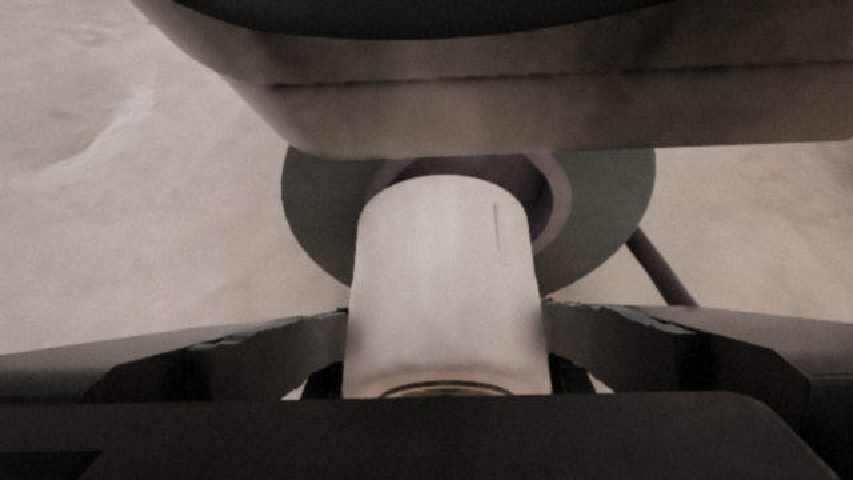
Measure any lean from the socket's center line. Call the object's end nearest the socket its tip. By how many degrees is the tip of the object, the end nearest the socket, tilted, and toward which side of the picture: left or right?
2° to the right
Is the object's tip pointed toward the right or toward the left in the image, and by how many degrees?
Toward the right, 2°
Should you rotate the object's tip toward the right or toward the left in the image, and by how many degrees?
Toward the left, 2°
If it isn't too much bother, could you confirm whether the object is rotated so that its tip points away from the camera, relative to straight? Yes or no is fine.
No
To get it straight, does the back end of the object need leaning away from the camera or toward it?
Toward the camera
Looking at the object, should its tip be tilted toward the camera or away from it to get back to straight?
away
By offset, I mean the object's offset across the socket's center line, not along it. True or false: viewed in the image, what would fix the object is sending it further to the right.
True
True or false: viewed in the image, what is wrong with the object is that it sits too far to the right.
False
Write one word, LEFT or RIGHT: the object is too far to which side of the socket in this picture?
LEFT
